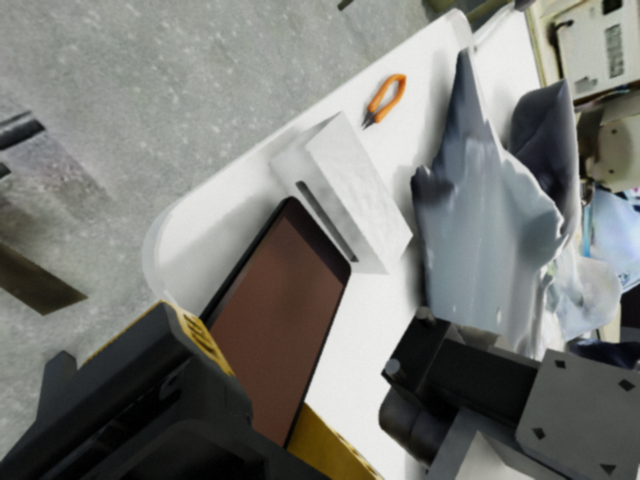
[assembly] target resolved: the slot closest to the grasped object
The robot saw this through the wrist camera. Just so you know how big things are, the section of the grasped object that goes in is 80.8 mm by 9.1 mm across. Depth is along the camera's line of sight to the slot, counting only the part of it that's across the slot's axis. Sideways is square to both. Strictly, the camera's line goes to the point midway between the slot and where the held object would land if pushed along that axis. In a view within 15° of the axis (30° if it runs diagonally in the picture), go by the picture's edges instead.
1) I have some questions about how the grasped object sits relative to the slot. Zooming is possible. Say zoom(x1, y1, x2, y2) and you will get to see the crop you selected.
zoom(100, 100, 440, 440)
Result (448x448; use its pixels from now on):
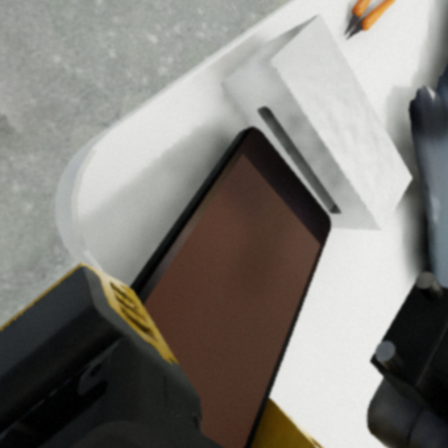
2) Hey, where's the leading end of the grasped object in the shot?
(292, 176)
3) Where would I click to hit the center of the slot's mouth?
(301, 164)
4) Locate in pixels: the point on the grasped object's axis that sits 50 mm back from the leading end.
(257, 245)
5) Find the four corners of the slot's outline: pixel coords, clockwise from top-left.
(255, 109), (267, 105), (342, 213), (330, 213)
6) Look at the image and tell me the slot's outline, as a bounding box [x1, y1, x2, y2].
[255, 105, 342, 213]
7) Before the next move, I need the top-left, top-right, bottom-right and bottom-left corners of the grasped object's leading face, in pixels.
(247, 129), (259, 124), (332, 217), (320, 219)
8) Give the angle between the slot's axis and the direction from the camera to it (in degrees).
57 degrees
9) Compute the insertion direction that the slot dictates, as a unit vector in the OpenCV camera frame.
[0.53, -0.68, 0.50]
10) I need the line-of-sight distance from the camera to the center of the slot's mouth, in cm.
22.8 cm
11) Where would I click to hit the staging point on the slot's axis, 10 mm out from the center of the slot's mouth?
(292, 176)
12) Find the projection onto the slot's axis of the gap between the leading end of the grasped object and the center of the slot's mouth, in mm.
10 mm
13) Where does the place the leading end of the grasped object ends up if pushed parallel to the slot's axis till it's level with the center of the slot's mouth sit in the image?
(301, 164)
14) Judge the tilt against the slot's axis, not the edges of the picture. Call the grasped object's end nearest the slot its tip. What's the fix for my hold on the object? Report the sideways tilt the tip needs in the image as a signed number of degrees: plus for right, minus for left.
9°
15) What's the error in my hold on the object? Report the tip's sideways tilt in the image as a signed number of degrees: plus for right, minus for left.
-9°
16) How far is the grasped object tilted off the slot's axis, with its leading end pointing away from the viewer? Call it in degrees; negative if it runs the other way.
+10
